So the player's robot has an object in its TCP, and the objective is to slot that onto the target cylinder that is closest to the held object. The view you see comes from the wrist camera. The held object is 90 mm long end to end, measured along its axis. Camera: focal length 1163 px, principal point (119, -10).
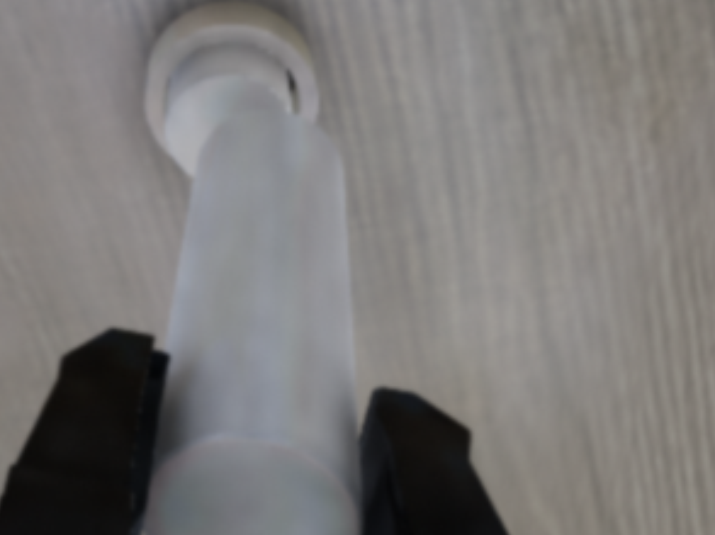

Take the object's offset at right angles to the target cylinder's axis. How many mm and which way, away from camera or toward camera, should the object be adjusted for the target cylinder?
3.5 mm away from the camera.

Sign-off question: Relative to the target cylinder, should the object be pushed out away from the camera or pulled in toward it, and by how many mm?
Out away from the camera, 3.5 mm

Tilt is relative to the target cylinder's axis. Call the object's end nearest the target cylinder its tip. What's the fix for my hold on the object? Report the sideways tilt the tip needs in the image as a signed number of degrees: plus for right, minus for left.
-4°

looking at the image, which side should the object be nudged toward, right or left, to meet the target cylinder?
left

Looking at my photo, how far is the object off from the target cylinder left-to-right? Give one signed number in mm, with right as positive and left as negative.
+7.8 mm

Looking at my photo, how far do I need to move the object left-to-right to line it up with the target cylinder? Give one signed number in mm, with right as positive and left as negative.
-7.8 mm
